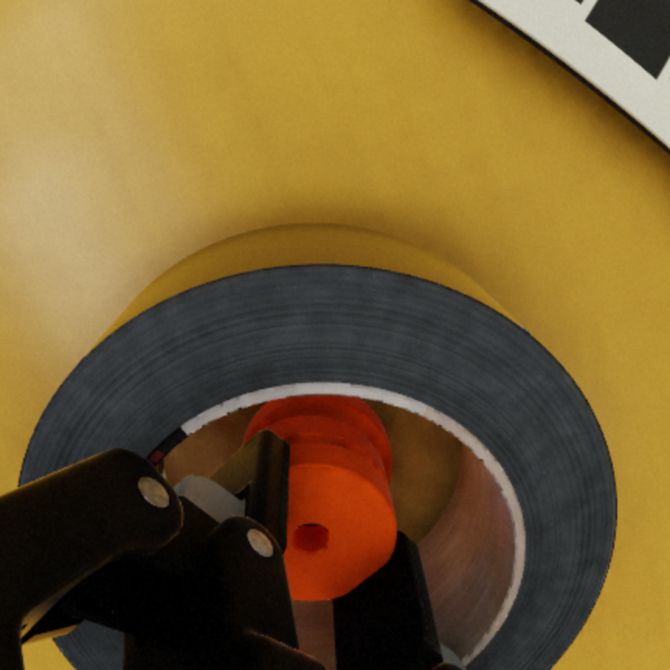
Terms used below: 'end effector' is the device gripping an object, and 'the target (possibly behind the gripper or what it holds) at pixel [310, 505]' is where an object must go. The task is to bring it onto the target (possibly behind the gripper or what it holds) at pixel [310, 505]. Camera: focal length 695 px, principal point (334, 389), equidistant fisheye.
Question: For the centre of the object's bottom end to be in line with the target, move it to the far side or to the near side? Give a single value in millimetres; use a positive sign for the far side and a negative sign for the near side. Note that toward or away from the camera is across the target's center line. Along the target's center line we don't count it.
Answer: 0.1
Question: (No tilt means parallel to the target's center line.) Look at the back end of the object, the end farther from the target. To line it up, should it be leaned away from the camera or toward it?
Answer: Toward it
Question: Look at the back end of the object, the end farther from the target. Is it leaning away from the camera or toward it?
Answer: Away
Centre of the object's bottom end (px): (310, 511)
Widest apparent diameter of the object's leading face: 163 px
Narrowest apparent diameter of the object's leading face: 133 px
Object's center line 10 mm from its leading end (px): (311, 539)
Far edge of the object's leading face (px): (313, 574)
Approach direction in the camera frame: [-0.05, -0.37, 0.93]
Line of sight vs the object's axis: 35.0 degrees
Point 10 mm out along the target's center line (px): (311, 530)
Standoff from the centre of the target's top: 2.6 mm
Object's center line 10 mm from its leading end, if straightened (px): (311, 536)
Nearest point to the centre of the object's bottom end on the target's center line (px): (310, 511)
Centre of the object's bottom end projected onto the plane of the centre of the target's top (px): (310, 505)
